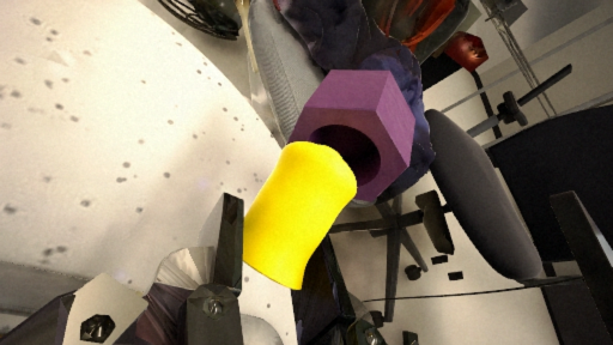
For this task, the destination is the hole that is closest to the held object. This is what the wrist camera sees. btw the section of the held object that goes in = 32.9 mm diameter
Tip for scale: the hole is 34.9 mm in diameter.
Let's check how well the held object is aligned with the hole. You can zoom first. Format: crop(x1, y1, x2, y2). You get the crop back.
crop(160, 5, 500, 345)
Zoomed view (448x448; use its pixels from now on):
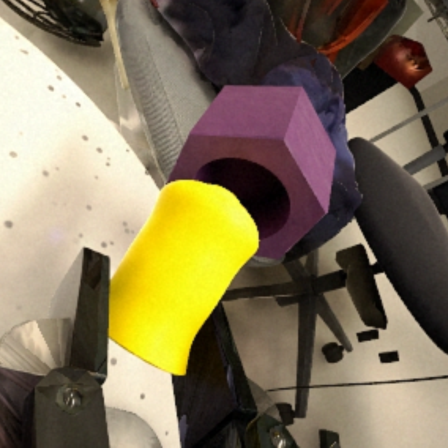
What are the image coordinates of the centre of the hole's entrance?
(237, 202)
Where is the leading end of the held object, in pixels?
(225, 192)
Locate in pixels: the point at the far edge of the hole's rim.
(222, 234)
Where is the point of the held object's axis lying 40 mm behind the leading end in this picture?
(151, 309)
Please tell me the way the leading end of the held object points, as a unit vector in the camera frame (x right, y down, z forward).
[0.53, -0.82, 0.19]
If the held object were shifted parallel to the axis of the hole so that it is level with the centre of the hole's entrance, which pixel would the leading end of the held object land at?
(235, 173)
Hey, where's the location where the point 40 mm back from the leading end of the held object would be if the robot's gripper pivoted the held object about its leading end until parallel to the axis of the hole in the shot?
(175, 297)
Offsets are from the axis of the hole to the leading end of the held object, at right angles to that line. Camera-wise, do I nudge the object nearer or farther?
farther
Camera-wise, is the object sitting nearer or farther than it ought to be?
nearer
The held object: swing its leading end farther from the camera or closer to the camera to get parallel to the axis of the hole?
farther
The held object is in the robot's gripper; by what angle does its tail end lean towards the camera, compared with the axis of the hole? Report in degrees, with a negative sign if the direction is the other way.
-33
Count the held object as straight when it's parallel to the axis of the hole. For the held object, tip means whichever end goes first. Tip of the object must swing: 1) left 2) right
1
